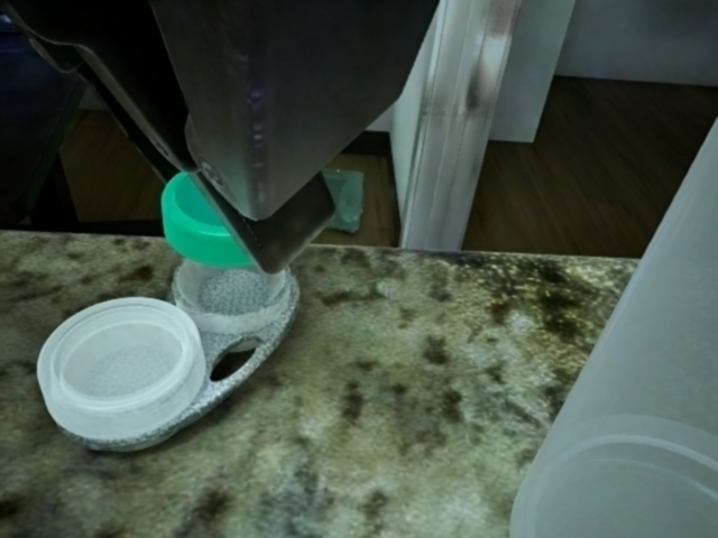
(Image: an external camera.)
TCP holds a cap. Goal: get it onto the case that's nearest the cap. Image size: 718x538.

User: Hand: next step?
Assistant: Swing the cap's back end 3° away from the camera, pivoting on its leading end. Shift the cap 1.4 mm left and 5.1 mm toward the camera. Then push it straight on.
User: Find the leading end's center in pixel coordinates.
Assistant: (233, 222)
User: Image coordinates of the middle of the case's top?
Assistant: (232, 275)
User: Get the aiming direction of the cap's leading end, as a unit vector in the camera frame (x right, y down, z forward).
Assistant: [-0.09, 0.73, 0.68]
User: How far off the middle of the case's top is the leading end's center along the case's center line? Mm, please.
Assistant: 11.8 mm
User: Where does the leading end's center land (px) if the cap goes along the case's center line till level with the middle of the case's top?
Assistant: (236, 261)
